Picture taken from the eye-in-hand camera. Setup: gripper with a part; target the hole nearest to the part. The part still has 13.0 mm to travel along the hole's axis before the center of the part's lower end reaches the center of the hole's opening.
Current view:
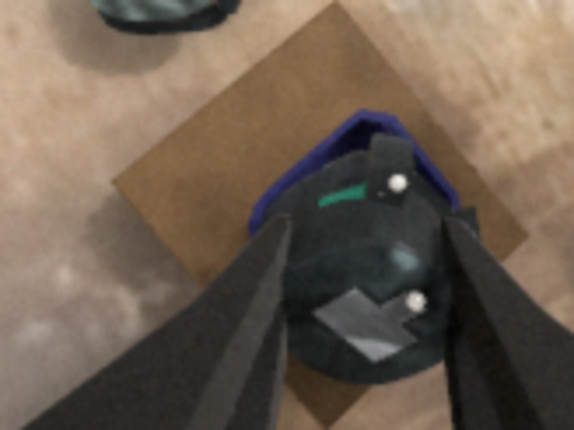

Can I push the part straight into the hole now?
No. Swing the part's rear end 9 degrees right and 34 degrees toward the top of the picture, pivoting on its leading end. Shift the part 2.9 mm toward the bottom of the picture. Then guide it straight in.

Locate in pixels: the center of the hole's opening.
x=363, y=227

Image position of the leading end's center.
x=373, y=226

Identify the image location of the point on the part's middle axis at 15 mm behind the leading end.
x=373, y=290

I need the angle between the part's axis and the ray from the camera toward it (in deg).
46

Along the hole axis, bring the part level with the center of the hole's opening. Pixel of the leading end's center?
x=362, y=214

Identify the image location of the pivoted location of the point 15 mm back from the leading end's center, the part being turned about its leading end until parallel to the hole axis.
x=389, y=245
